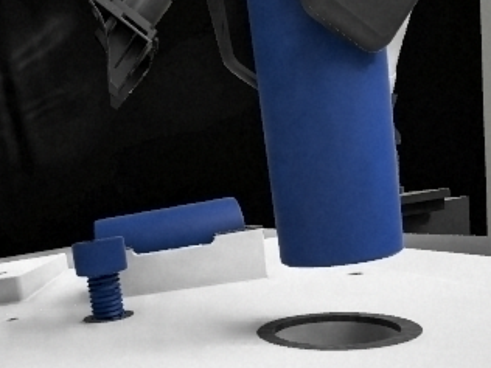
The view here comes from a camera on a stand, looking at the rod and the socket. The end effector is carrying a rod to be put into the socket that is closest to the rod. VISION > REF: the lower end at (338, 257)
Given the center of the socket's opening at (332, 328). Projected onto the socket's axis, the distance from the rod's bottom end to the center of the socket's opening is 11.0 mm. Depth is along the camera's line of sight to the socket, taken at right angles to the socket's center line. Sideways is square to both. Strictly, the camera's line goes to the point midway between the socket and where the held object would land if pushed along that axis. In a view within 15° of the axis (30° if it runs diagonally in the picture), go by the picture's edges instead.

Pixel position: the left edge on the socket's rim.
(272, 329)

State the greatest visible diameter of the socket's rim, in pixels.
129

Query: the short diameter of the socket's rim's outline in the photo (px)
30

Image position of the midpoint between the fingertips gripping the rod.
(294, 54)

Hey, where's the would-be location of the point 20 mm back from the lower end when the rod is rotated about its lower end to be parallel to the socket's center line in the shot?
(328, 126)

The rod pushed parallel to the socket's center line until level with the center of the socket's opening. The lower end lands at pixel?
(343, 325)

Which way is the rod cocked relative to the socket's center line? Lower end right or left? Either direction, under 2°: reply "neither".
neither

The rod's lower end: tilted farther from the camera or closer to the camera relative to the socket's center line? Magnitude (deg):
1° farther
